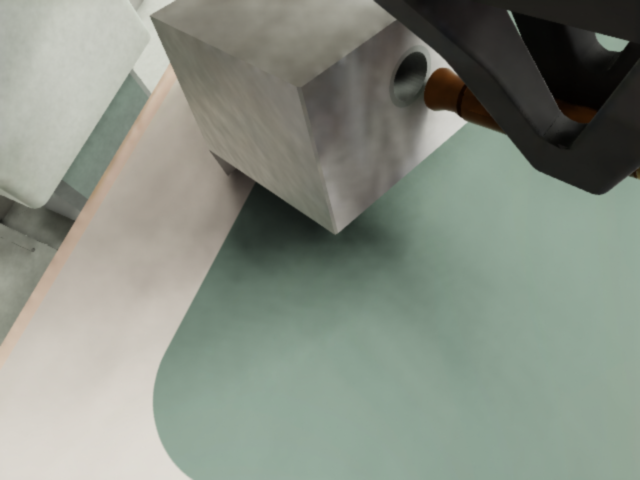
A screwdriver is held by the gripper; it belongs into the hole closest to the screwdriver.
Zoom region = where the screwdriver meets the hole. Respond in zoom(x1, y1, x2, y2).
zoom(390, 40, 500, 150)
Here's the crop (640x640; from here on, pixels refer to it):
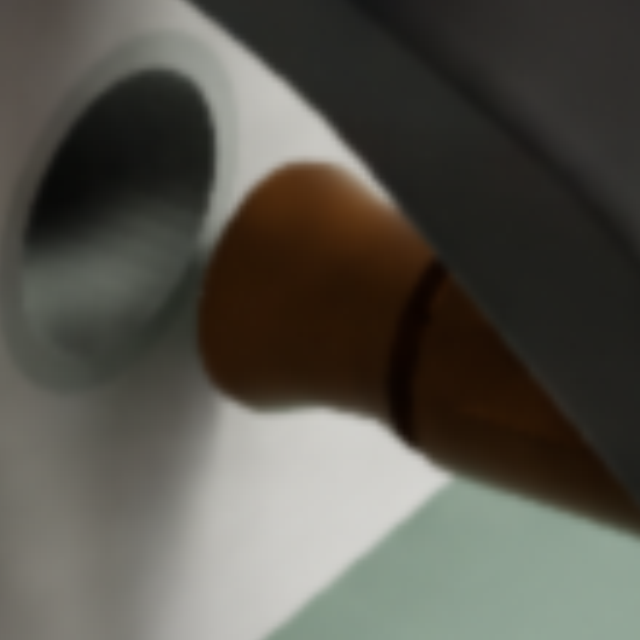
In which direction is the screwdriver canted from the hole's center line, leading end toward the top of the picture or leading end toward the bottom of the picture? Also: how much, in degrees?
Down, 4 degrees
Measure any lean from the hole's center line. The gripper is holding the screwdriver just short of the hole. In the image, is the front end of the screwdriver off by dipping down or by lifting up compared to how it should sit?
down
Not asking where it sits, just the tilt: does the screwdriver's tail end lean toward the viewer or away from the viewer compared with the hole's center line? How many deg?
Toward, 3 degrees
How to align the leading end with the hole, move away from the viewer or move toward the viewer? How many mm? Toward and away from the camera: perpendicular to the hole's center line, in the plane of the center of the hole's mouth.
Toward, 5 mm
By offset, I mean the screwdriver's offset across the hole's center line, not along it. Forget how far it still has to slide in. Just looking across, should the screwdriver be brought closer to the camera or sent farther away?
closer
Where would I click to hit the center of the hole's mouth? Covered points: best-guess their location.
(120, 216)
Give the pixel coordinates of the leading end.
(270, 281)
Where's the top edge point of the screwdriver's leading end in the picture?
(315, 158)
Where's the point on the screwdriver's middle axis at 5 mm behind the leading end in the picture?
(373, 313)
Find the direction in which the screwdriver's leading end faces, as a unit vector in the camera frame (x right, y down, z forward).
[-0.65, -0.41, 0.64]
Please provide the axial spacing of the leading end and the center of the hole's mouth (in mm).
4 mm
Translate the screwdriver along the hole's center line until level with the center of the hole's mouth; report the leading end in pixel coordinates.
(187, 248)
